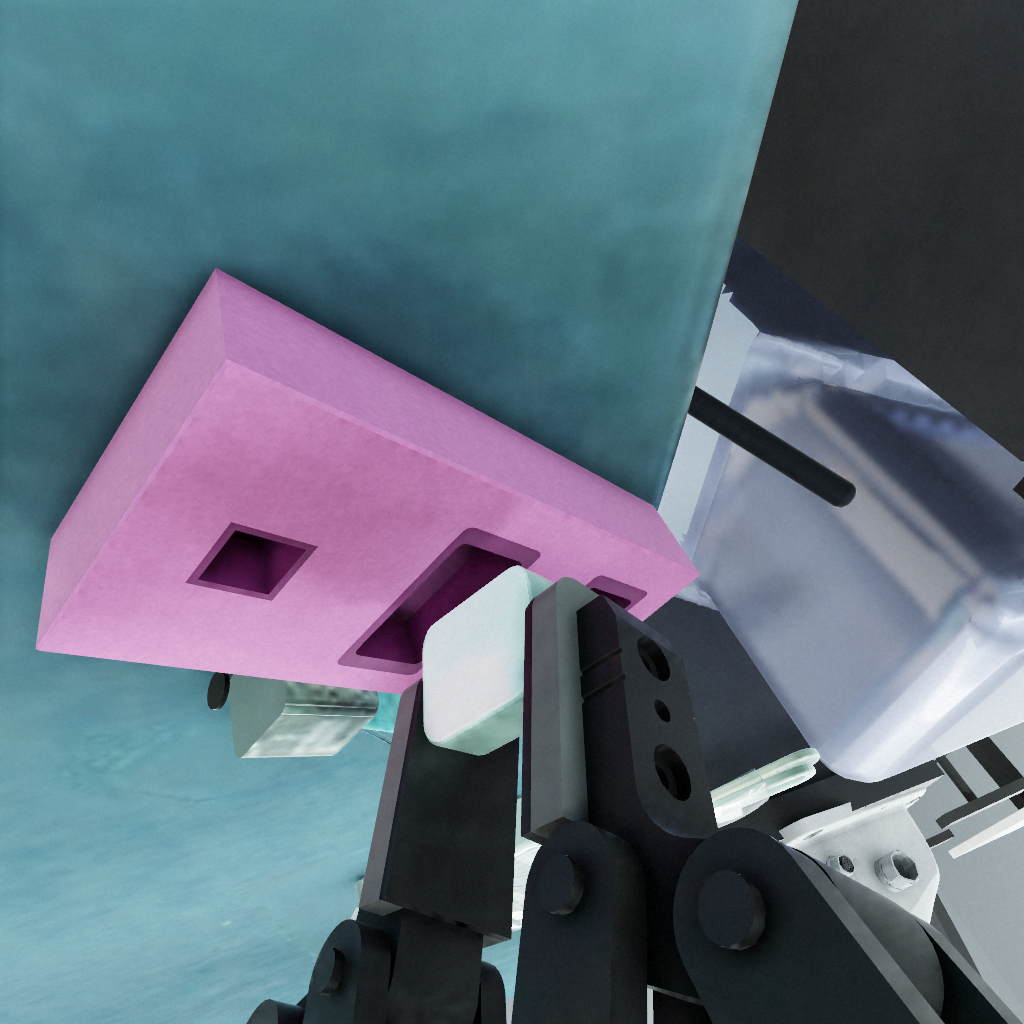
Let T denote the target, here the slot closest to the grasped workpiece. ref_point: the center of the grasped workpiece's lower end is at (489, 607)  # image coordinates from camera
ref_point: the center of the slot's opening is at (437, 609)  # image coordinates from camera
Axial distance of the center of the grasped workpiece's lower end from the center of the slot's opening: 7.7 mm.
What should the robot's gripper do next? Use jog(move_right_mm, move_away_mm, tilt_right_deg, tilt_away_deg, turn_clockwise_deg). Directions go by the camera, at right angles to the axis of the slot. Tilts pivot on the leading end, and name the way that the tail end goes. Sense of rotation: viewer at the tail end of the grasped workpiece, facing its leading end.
jog(-8.7, 6.3, 15, 2, 2)
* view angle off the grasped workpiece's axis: 56 degrees
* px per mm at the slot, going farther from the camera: 3.0
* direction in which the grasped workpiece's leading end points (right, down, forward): [-0.08, -0.74, 0.67]
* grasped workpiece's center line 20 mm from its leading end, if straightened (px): (531, 711)
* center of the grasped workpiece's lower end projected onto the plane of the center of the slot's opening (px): (476, 573)
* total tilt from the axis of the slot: 15 degrees
